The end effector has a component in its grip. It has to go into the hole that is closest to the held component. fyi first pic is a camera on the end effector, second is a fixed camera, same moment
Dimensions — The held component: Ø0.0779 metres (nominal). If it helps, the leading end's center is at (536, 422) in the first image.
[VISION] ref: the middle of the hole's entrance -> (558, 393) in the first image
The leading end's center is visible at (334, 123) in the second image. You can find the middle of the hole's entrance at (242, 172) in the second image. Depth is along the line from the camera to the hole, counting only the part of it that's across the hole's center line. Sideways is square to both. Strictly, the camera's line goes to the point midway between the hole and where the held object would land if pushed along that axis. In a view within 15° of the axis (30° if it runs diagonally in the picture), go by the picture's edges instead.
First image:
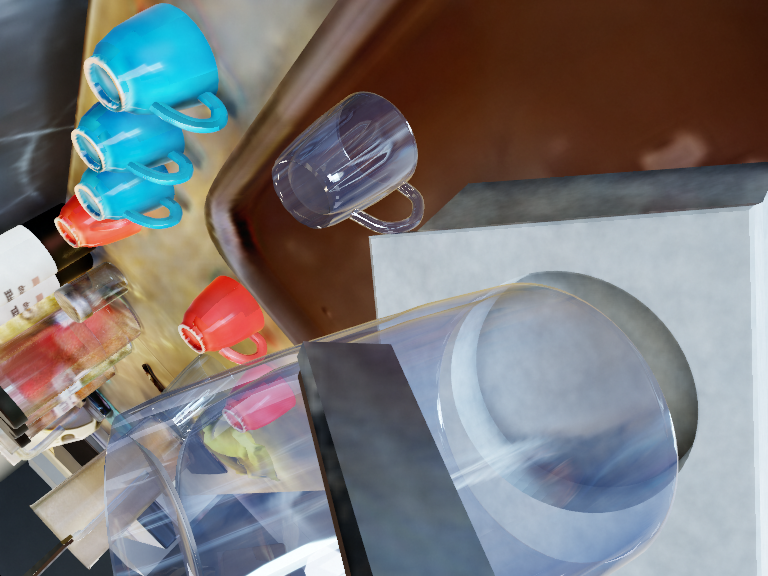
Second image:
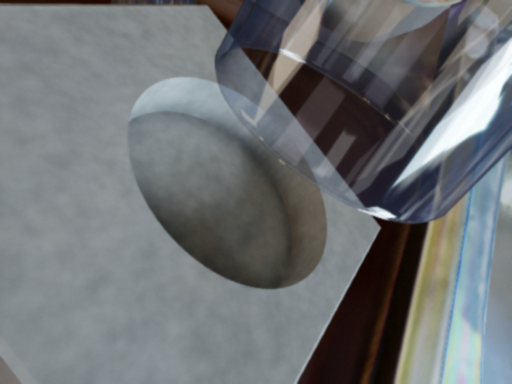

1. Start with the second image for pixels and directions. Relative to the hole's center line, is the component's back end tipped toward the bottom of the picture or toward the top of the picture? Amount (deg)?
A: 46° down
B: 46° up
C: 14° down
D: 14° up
D

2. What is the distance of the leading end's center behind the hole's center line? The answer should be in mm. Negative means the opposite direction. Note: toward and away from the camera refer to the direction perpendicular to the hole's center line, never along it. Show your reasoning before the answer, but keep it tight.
The second image: leading end at (334, 123), hole at (242, 172)
The first image: leading end at (536, 422), hole at (558, 393)
Let g be the gap along the axis, d the offset away from the second image's camera, and s the offset downward in the second image
s ≈ 6.7 mm
In the second image it looks 29.7 mm out along the axis: 0.79 g + 0.61 d - 0.02 s = 29.7
In the first image it looks 10.0 mm out along the axis: 0.45 g - 0.56 d - 0.69 s = 10.0
Solving: g = 35.7 mm, d = 2.6 mm
=> +2.6

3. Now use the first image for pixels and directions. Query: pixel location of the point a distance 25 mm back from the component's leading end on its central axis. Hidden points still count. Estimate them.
(474, 448)

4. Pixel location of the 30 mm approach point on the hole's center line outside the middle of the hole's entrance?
(522, 423)

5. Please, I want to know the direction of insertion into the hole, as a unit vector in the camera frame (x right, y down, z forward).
[0.59, -0.14, 0.79]

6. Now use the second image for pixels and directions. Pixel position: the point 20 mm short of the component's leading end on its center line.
(378, 64)

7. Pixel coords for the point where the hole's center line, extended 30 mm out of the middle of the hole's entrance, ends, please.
(303, 120)

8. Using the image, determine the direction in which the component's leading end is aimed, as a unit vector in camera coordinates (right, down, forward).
[-0.46, 0.68, 0.57]

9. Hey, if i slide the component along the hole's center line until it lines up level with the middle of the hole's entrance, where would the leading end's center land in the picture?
(258, 184)

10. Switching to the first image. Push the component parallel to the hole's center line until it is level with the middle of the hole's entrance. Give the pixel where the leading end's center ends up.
(578, 386)

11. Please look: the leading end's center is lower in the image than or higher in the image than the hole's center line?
higher

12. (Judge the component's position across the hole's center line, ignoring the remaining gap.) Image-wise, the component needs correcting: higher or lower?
Lower

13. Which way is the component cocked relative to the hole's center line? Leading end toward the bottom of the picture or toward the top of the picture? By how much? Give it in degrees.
0°

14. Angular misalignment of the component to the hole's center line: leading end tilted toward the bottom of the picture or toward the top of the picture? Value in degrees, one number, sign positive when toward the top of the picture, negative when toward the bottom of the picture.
0

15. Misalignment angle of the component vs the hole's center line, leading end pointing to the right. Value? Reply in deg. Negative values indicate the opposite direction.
+15

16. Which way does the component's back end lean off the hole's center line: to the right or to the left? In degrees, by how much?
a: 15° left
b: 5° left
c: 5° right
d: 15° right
a
